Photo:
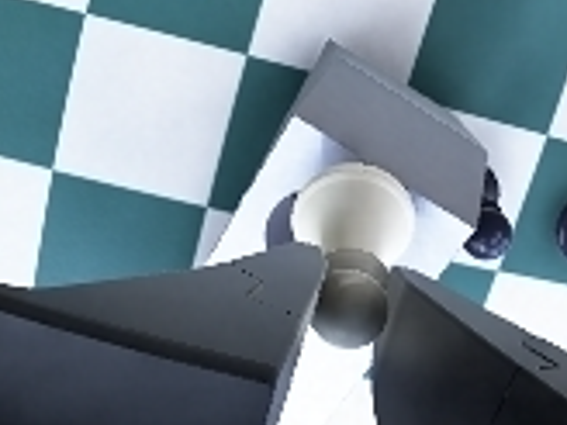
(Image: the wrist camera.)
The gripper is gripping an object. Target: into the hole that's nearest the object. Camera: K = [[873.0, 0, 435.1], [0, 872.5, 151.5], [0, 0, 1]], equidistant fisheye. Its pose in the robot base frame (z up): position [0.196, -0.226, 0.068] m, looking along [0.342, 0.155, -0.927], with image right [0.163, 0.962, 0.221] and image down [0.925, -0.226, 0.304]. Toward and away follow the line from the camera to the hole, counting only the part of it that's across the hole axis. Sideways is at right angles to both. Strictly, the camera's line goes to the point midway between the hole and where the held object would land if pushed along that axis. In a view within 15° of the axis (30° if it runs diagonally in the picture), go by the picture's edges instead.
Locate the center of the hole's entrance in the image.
[325, 244]

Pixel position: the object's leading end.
[353, 213]

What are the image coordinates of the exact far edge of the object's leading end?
[331, 259]

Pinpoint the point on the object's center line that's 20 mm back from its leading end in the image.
[349, 282]

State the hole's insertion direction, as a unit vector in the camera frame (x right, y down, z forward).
[0.11, -0.36, 0.93]

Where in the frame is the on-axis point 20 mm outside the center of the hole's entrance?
[296, 302]

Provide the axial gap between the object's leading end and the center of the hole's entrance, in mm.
3.2 mm

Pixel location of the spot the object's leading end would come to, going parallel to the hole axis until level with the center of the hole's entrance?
[357, 206]

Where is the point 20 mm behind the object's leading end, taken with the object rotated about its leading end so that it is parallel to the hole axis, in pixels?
[327, 270]

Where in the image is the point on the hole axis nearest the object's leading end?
[321, 253]

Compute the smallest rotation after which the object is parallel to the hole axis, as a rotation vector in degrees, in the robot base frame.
[8, -7, -2]

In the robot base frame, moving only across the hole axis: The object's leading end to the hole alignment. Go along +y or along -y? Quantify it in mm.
-y, 6.9 mm

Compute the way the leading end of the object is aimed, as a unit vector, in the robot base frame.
[-0.13, 0.19, -0.97]

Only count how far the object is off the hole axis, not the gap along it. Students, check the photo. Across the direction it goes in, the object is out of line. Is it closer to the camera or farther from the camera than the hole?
Closer

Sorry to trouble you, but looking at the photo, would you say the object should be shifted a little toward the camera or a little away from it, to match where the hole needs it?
away

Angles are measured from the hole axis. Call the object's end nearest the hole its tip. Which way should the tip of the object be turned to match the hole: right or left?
Right

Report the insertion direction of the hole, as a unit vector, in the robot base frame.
[0.00, 0.33, -0.94]
